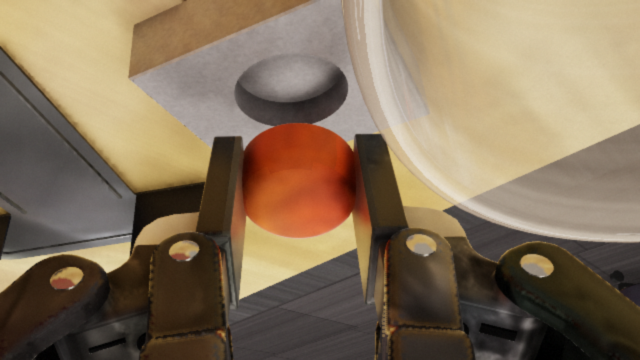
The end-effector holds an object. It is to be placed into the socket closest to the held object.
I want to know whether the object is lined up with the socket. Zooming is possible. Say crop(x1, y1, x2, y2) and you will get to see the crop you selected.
crop(150, 10, 400, 260)
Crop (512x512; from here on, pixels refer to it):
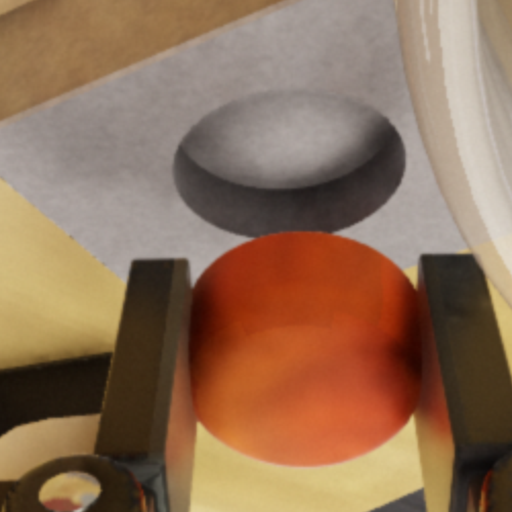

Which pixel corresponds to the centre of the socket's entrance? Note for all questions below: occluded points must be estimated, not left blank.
[290, 171]

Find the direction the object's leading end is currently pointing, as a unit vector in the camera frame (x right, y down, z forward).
[-0.01, -0.71, 0.70]

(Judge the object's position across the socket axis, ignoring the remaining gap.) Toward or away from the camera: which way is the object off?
Away from the camera

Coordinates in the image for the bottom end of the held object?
[304, 319]

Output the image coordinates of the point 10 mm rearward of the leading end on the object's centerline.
[303, 377]

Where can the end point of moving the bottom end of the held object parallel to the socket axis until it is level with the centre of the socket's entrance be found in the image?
[292, 180]

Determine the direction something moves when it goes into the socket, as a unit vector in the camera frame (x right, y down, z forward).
[-0.09, -0.86, 0.51]

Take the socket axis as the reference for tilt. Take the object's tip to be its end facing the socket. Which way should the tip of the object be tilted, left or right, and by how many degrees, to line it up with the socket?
Left, 4 degrees

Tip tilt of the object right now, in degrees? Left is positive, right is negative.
-4°

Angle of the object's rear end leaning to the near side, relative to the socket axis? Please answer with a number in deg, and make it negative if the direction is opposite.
14
